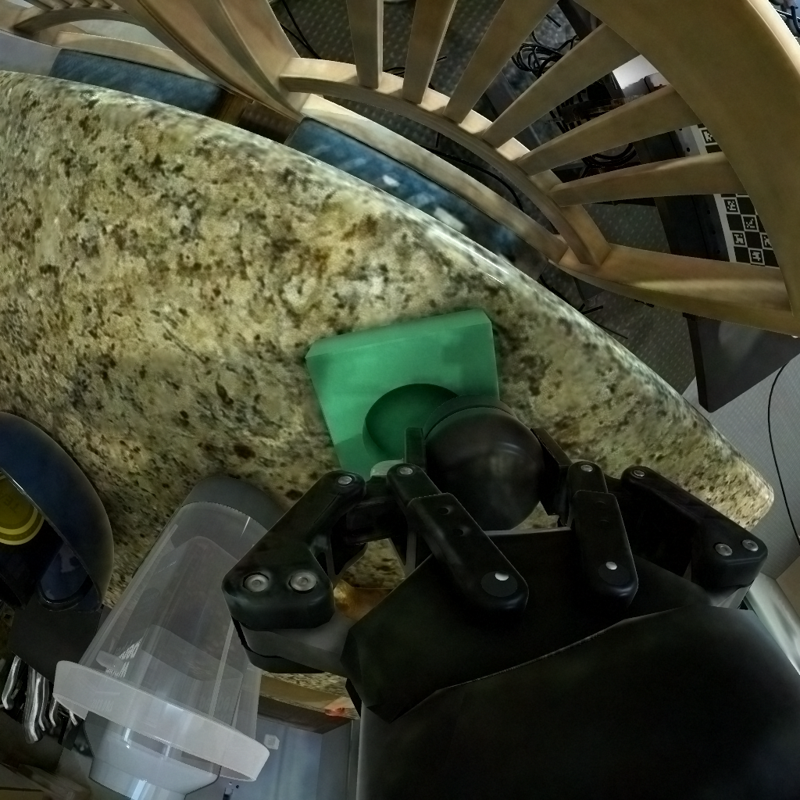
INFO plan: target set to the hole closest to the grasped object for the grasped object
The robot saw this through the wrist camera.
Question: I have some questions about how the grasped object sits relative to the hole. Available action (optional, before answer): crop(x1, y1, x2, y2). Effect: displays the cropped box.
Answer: crop(360, 300, 690, 630)
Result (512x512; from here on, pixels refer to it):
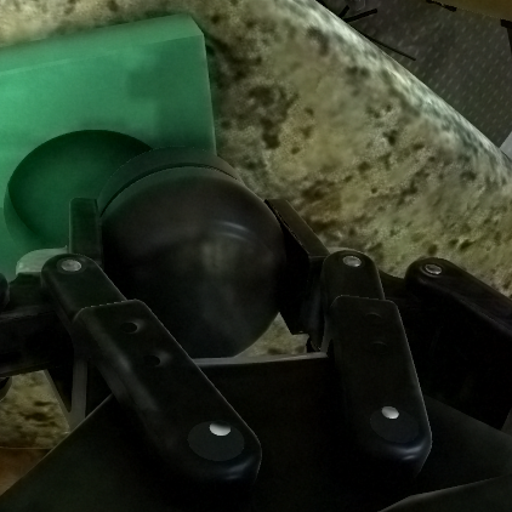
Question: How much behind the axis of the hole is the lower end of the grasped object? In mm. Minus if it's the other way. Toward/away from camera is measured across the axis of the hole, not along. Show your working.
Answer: Leading end at (172, 219), hole at (93, 211)
Gap along the axis ≈ 4.8 mm
Pushed straight in, it lands at (170, 210)
Its miss has a component of 13.1 px away from the viewer
Scale that way ≈ 2.78 px/mm
Offset = 13.1 / 2.78 = 4.7 mm
Answer: 4.7
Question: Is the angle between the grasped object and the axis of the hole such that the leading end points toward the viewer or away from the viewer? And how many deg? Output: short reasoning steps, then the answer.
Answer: Leading end at (172, 219)
30 mm back along its center line: (190, 276)
If it were straight, that would be at (189, 285)
The difference has a component of 7.6 px toward the viewer
At about 2.96 px/mm, that's 7.6 / 2.96 = 2.6 mm
Its rear end leans asin(2.6 / 30) = 5° that way, so its leading end points away from the viewer
Answer: 5 degrees away
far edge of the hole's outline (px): (107, 279)
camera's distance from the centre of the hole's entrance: 18.4 cm
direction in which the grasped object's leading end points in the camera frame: [0.01, -0.39, 0.92]
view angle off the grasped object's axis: 30 degrees
